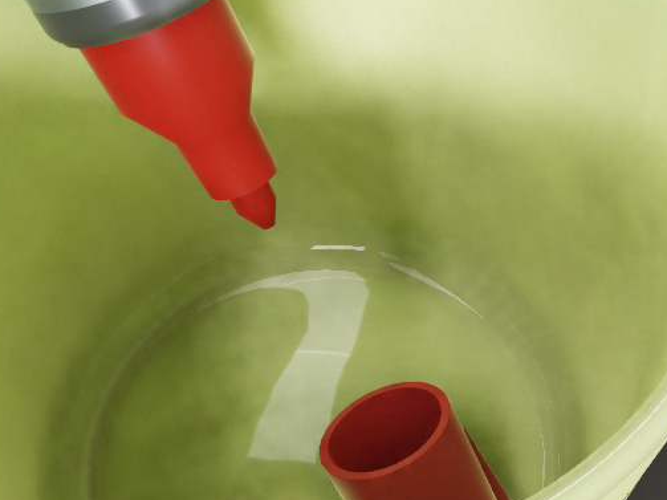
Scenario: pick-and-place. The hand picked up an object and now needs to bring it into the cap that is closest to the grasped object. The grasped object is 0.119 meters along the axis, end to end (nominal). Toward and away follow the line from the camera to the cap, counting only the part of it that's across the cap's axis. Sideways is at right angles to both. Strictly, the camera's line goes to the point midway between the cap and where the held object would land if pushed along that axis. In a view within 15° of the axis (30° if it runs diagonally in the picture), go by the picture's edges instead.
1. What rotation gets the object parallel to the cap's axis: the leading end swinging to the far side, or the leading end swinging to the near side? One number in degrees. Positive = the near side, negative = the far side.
1
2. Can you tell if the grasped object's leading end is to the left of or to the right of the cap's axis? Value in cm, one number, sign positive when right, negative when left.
-0.05
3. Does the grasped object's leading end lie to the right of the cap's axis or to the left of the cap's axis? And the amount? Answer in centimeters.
Left, 0.05 cm
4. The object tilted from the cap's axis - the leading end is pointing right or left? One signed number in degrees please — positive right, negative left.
1
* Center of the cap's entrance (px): (384, 427)
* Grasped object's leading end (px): (269, 227)
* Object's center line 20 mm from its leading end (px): (178, 65)
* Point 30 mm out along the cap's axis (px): (281, 238)
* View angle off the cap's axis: 53 deg
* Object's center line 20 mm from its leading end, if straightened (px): (180, 64)
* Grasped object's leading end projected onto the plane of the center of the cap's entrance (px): (380, 429)
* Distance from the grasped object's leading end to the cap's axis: 0.05 cm
